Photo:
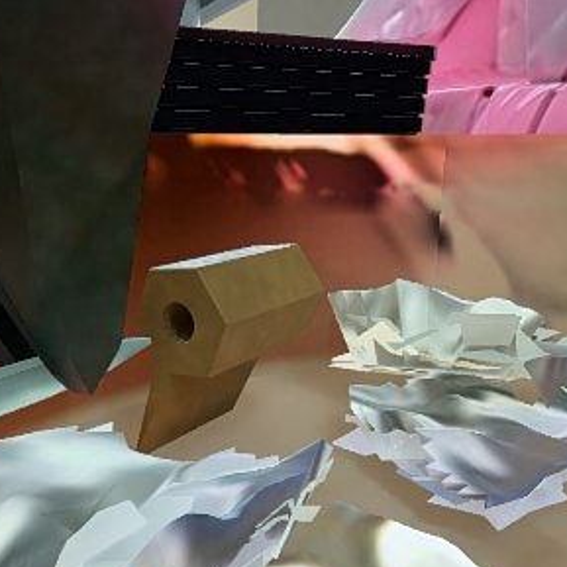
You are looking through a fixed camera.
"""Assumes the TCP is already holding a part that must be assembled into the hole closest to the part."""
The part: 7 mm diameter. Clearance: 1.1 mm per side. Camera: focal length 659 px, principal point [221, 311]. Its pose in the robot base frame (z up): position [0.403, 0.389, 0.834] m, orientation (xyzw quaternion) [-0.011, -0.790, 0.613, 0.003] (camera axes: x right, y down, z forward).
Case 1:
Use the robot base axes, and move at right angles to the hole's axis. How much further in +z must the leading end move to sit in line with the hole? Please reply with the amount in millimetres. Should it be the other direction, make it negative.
1.5
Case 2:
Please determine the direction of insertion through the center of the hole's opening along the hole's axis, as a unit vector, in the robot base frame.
[-0.63, -0.78, 0.00]
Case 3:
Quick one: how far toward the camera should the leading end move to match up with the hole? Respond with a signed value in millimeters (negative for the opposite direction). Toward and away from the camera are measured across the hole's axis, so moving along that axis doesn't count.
-0.2
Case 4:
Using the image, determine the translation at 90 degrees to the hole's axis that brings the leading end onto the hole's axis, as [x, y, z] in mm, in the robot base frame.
[0.6, -0.5, 1.5]
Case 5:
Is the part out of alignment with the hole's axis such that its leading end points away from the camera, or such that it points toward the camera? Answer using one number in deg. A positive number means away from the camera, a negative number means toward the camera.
10.2
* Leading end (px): [148, 340]
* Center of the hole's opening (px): [177, 322]
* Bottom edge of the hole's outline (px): [184, 343]
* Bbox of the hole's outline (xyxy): [162, 302, 194, 343]
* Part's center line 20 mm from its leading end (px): [85, 362]
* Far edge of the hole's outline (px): [163, 327]
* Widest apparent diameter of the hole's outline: 43 px
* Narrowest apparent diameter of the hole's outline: 31 px
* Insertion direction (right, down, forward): [0.61, -0.20, 0.76]
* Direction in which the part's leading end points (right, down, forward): [0.47, -0.16, 0.87]
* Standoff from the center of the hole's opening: 10.2 mm
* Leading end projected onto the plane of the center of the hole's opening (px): [180, 330]
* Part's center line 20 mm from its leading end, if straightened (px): [72, 366]
